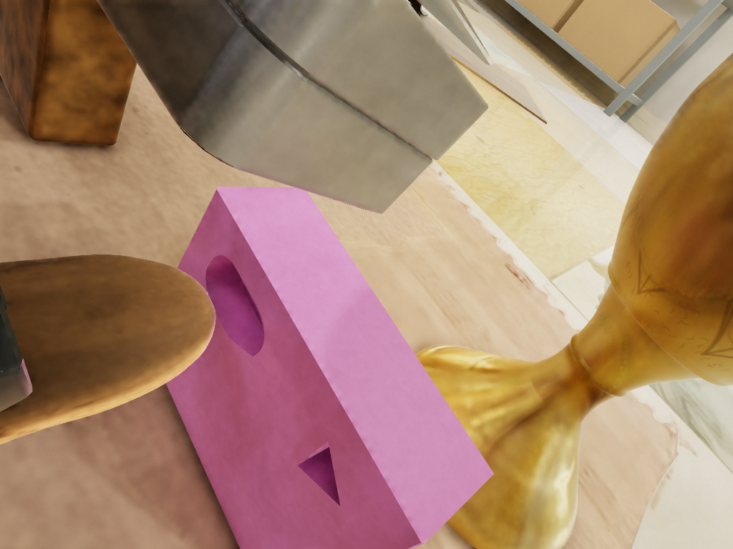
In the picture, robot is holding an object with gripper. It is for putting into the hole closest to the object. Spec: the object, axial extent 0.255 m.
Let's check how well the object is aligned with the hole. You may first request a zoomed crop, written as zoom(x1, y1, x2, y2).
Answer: zoom(0, 90, 350, 440)
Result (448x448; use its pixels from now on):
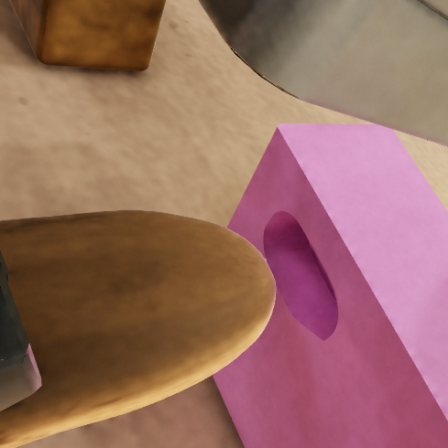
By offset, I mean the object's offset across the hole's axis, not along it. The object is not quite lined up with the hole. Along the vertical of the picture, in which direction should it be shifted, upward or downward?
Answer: Downward
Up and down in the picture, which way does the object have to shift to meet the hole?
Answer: Down
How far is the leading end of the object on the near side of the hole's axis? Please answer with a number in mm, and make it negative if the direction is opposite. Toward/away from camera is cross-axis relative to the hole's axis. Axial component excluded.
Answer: +3.1
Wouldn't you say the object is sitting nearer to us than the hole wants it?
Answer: Yes
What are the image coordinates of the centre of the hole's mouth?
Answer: [298, 276]
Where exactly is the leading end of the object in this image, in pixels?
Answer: [267, 275]
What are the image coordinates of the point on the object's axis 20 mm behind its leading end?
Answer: [172, 295]
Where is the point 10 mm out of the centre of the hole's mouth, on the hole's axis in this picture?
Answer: [258, 284]
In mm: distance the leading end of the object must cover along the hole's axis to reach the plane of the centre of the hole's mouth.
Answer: 9.1 mm
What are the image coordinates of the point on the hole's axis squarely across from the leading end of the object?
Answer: [262, 284]
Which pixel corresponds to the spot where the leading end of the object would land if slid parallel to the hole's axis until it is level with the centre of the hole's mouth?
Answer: [304, 268]
